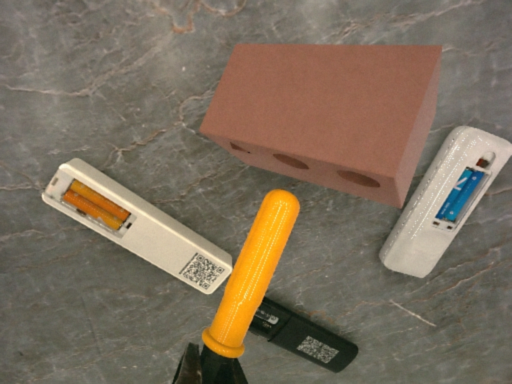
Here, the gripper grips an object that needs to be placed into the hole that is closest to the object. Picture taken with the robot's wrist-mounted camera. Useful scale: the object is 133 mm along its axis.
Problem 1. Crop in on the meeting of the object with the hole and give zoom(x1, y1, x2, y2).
zoom(190, 110, 390, 310)
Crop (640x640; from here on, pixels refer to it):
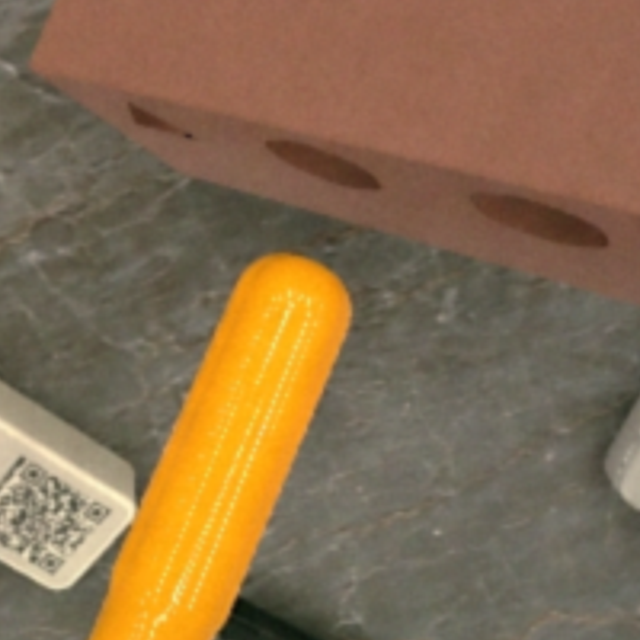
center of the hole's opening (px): x=322, y=165
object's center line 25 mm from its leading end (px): x=241, y=424
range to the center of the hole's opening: 13.8 cm
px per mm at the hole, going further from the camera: 1.5
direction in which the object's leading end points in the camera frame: [0.40, -0.91, 0.10]
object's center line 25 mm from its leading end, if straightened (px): x=246, y=425
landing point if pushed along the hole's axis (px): x=346, y=171

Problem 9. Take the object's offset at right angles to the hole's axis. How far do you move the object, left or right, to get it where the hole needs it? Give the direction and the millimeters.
4 mm left

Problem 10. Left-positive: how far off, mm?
-4 mm

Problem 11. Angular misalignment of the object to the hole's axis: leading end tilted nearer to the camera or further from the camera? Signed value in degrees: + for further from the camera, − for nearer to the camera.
+1
